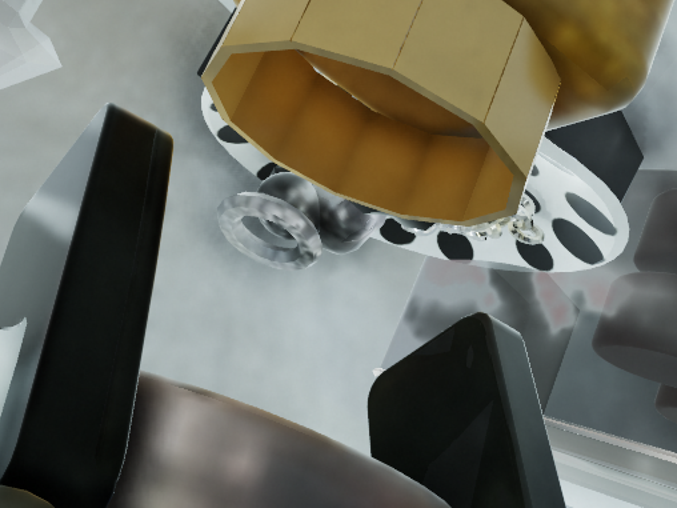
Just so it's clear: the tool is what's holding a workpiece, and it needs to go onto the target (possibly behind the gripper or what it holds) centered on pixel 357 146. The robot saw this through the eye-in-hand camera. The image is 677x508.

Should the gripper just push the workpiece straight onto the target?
No. Swing the workpiece's rear end 4° to the left and 8° away from the viewer, pivoting on its leading end. Shift the workpiece 2.6 mm to the left. Then push it straight on.
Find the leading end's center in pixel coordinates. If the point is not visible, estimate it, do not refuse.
(255, 444)
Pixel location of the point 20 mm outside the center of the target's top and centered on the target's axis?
(287, 305)
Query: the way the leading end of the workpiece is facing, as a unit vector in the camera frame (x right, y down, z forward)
[0.32, -0.84, 0.44]
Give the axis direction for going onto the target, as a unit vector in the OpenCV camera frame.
[0.39, -0.87, 0.31]
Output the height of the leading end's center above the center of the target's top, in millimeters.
34.2
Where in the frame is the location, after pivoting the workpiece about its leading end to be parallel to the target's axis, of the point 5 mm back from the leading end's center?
(234, 493)
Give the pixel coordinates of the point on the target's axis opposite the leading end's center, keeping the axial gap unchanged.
(231, 434)
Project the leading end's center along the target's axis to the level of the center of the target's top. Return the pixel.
(377, 155)
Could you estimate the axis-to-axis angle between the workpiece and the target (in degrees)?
9
